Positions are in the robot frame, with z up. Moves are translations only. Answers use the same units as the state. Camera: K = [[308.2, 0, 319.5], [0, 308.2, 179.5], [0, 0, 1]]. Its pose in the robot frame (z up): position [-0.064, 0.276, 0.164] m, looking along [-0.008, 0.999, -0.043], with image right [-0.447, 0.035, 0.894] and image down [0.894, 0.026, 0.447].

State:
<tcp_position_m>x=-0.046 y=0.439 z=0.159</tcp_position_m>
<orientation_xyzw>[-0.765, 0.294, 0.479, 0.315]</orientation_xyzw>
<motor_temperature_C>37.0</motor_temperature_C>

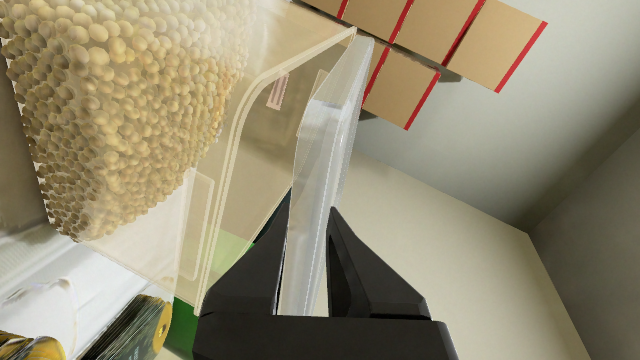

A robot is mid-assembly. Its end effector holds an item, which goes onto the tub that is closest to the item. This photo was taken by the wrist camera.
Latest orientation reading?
[-0.765, 0.294, 0.479, 0.315]
